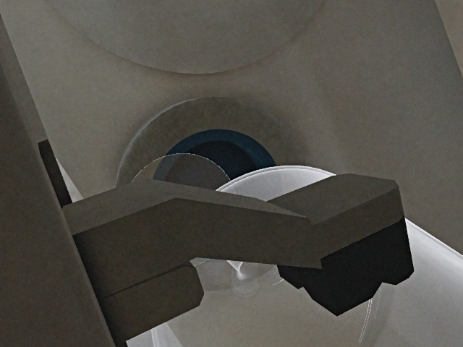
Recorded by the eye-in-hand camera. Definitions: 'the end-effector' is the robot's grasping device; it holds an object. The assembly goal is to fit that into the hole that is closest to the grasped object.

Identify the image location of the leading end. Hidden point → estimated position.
[182, 211]
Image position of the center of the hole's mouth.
[218, 197]
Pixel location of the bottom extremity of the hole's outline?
[218, 252]
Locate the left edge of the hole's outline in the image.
[161, 200]
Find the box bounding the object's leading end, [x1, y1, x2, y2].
[122, 153, 236, 268]
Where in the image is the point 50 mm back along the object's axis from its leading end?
[204, 230]
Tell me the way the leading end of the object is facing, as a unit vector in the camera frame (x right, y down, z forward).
[-0.34, -0.11, 0.93]
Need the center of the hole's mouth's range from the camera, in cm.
26.7 cm
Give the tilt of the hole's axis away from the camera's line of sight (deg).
17.5 deg
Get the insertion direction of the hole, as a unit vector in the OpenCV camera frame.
[-0.25, -0.15, 0.96]
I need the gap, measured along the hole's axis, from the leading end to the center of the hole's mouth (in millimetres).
3.7 mm
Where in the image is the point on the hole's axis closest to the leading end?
[220, 198]
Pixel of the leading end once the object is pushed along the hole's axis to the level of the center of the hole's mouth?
[181, 209]
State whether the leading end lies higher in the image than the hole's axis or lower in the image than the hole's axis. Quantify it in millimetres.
Lower, 6.7 mm
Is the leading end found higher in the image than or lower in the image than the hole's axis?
Lower
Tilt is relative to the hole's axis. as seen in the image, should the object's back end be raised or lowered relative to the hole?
it should be lowered.
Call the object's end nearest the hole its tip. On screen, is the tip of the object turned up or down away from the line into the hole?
down
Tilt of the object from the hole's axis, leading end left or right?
Left
